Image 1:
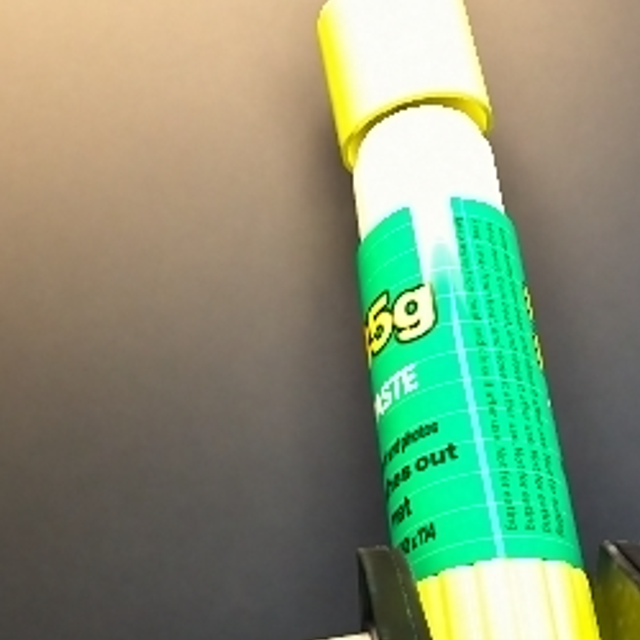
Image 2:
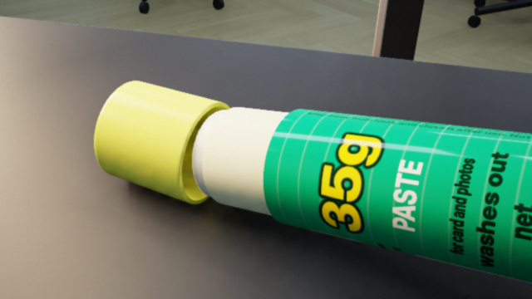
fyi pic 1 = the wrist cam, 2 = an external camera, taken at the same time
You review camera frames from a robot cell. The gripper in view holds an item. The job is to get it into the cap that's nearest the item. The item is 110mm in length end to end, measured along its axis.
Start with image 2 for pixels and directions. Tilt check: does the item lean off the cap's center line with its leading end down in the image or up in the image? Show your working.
Leading end at (219, 153)
50 mm back along its center line: (390, 183)
If it were straight, that would be at (394, 206)
The difference has a component of 20.7 px up in the image
At about 4.19 px/mm, that's 20.7 / 4.19 = 4.9 mm
Its tail end leans asin(4.9 / 50) = 6° that way, so its leading end points down in the image
=> down
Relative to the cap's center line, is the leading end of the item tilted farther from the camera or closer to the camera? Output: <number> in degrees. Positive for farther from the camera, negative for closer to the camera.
+11
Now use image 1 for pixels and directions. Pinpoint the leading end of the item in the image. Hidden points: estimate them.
(419, 153)
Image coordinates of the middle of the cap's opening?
(417, 141)
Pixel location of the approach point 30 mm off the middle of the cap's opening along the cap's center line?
(448, 277)
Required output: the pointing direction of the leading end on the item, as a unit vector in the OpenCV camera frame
[-0.07, -0.90, 0.43]
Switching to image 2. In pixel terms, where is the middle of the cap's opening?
(209, 153)
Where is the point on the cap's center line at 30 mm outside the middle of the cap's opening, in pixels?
(306, 183)
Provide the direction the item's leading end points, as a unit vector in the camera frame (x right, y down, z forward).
[-0.83, -0.13, 0.54]
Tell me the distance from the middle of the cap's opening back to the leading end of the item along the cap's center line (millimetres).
3.7 mm
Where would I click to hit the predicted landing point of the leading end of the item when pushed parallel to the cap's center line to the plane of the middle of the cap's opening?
(208, 150)
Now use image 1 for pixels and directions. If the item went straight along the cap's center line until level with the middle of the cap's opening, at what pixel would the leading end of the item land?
(415, 137)
